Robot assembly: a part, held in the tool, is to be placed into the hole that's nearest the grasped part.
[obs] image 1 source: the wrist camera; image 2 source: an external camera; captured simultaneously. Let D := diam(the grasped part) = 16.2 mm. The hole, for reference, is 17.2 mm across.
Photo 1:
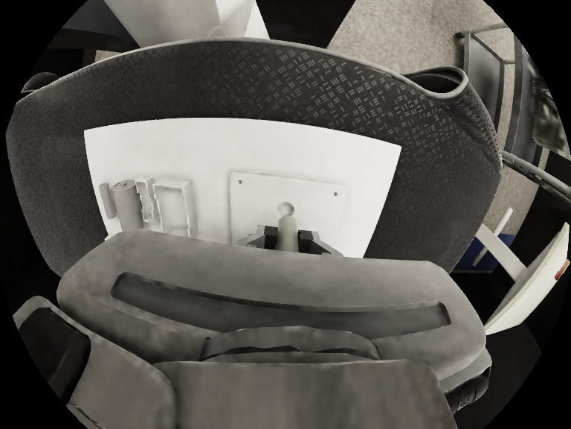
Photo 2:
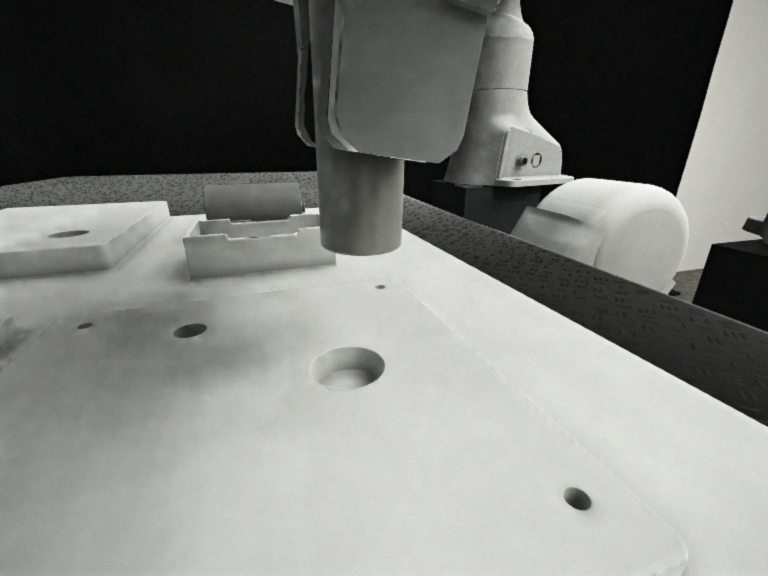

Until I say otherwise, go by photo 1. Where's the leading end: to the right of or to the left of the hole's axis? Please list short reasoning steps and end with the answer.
Leading end at (287, 223), hole at (285, 210)
Gap along the axis ≈ 29.4 mm
Pushed straight in, it lands at (288, 207)
Its miss has a component of 2.7 px to the right
Scale that way ≈ 1.04 px/mm
Offset = 2.7 / 1.04 = 2.6 mm
Final answer: right

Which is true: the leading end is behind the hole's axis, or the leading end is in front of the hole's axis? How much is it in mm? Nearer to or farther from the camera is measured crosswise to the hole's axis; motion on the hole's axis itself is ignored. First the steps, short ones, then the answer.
Photo 1: leading end at (287, 223), hole at (285, 210)
Photo 2: leading end at (361, 245), hole at (347, 365)
Let g be the gap along the axis, d the offset away from photo 1's camera, and s the offset to the right in photo 1
s ≈ 2.6 mm
In photo 1 it looks 11.1 mm out along the axis: 0.48 g + 0.88 d - 0.01 s = 11.1
In photo 2 it looks 23.7 mm out along the axis: 0.83 g - 0.15 d - 0.53 s = 23.7
Solving: g = 29.6 mm, d = -3.5 mm
Final answer: in front, 3.5 mm

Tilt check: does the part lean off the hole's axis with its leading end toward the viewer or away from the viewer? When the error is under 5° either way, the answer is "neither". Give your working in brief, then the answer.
Leading end at (287, 223)
30 mm back along its center line: (286, 245)
If it were straight, that would be at (286, 246)
The difference has a component of 0.6 px toward the viewer
At about 1.09 px/mm, that's 0.6 / 1.09 = 0.6 mm
Its back end leans asin(0.6 / 30) = 1° that way, so its leading end points away from the viewer
Final answer: neither
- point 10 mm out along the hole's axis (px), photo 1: (284, 215)
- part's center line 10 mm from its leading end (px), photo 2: (361, 194)
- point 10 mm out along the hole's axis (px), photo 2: (345, 327)
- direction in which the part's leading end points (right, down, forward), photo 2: [-0.02, 0.93, 0.38]
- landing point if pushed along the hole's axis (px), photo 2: (364, 367)
